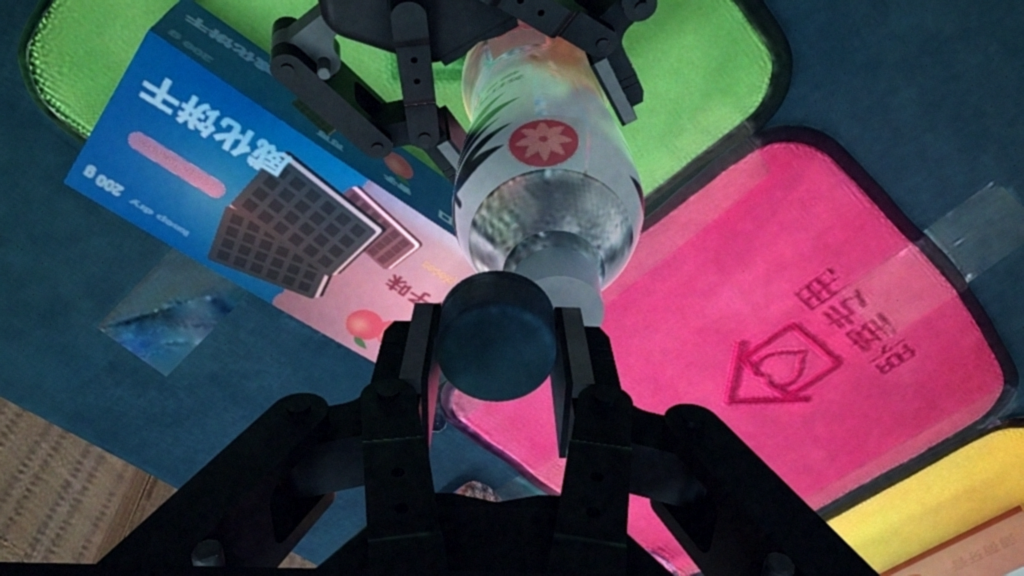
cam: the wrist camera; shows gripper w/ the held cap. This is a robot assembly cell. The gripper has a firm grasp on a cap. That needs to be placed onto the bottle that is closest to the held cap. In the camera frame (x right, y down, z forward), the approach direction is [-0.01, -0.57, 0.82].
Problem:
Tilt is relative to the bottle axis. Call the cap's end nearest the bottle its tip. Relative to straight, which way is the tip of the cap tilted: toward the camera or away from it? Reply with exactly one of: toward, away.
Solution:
away

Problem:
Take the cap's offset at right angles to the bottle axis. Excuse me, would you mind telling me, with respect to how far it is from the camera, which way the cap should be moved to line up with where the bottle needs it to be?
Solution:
Farther from the camera

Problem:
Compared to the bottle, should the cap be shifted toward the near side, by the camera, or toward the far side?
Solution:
Toward the far side, 6.1 mm.
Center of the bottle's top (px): (557, 314)
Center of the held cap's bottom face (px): (497, 320)
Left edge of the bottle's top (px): (510, 316)
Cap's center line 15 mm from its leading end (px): (496, 351)
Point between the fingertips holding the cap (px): (496, 347)
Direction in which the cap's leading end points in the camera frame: [-0.01, -0.50, 0.87]
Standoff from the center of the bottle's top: 9.3 mm
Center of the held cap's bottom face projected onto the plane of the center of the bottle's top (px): (497, 300)
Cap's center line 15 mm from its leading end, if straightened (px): (496, 355)
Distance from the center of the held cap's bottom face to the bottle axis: 18.1 mm
